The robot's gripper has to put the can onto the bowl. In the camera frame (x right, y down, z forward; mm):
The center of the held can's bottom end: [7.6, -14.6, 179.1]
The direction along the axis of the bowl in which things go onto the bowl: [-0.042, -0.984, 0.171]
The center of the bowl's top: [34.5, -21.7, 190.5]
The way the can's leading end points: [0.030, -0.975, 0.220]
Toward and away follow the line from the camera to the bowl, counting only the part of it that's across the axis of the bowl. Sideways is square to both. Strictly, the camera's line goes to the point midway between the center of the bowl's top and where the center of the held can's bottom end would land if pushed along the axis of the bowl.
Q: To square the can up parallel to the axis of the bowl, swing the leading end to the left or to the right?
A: Left
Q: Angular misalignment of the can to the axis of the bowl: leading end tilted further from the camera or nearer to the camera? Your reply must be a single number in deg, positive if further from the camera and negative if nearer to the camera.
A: 3
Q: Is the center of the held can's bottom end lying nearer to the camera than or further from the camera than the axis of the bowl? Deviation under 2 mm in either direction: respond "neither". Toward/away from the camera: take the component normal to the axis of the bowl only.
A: Nearer
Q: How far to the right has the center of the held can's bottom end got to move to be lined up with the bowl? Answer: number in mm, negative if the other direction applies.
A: 25.7
